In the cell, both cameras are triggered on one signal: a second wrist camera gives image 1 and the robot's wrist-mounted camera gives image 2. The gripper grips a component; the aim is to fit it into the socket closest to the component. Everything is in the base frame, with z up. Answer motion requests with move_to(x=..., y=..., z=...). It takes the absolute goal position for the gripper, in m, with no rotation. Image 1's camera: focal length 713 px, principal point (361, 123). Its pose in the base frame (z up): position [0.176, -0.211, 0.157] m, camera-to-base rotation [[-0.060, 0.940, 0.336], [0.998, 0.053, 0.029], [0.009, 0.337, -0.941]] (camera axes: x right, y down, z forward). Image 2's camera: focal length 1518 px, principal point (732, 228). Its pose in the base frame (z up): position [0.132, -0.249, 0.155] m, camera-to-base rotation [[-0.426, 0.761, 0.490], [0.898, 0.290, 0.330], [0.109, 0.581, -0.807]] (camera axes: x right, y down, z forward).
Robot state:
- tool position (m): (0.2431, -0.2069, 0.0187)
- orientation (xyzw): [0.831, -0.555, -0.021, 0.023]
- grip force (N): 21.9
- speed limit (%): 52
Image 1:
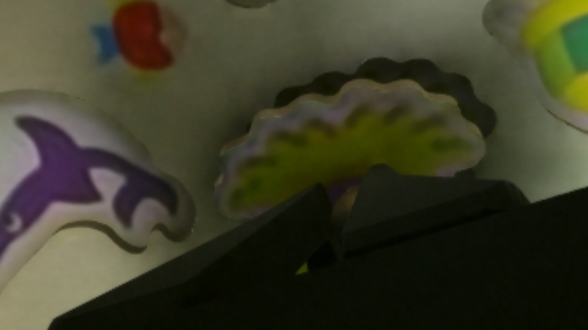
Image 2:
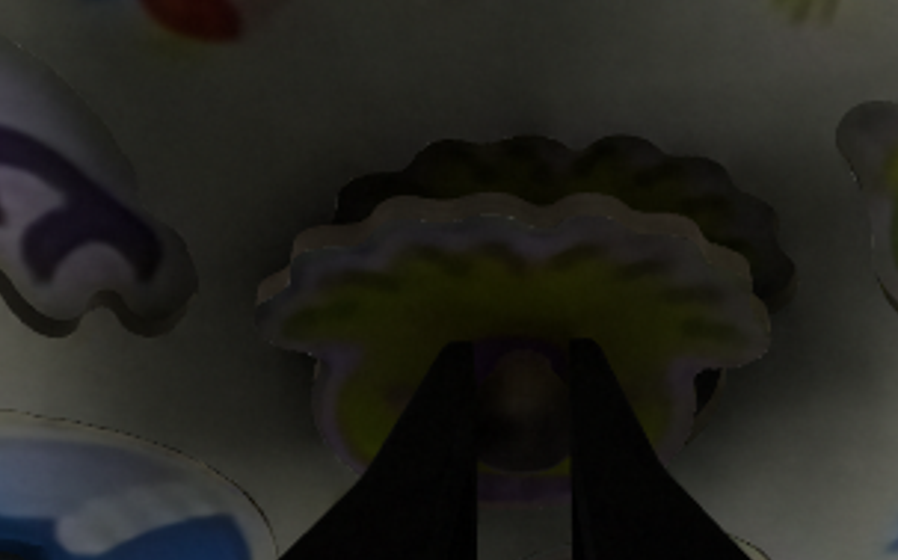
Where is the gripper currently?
(0.2431, -0.2069, 0.0187)
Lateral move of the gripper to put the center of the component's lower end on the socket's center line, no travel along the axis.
move_to(x=0.2422, y=-0.2030, z=0.0187)
